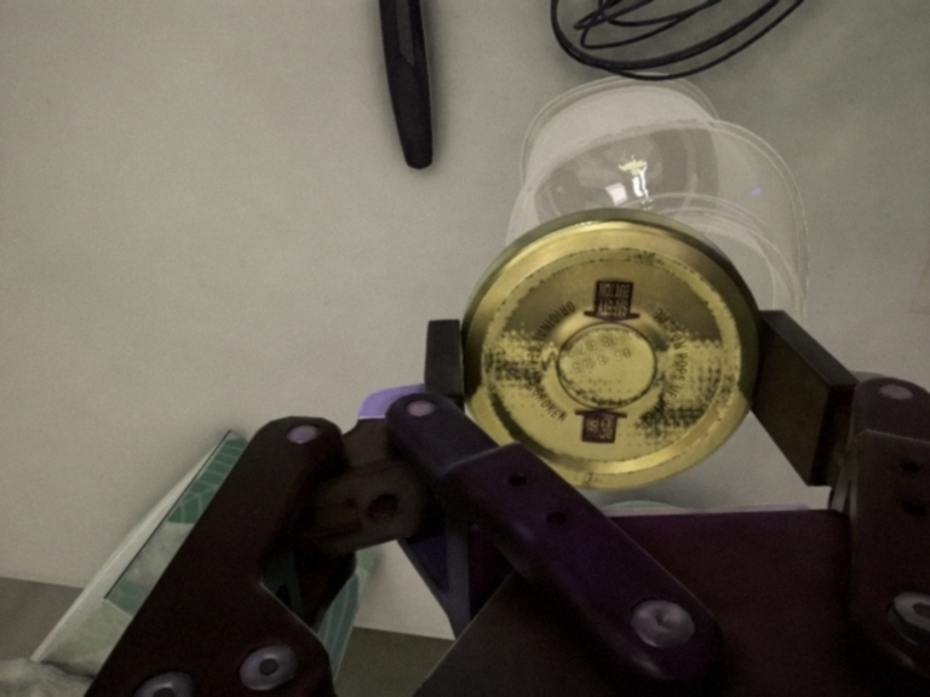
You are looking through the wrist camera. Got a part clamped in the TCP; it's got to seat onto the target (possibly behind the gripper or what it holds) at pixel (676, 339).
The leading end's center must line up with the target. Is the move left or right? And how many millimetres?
16.4 mm right
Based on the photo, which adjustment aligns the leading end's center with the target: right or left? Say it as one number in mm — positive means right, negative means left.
16.4
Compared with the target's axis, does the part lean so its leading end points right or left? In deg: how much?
1° left
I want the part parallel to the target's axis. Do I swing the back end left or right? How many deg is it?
1° left
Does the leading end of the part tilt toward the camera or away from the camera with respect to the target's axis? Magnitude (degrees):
1° away
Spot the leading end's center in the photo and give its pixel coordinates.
(604, 350)
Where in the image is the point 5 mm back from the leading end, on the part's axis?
(606, 359)
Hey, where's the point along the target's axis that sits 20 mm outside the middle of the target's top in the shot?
(691, 380)
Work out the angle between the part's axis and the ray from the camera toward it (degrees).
26
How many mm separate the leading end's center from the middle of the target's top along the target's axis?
6.9 mm
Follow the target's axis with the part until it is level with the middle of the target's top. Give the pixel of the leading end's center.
(602, 337)
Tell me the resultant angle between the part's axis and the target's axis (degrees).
1
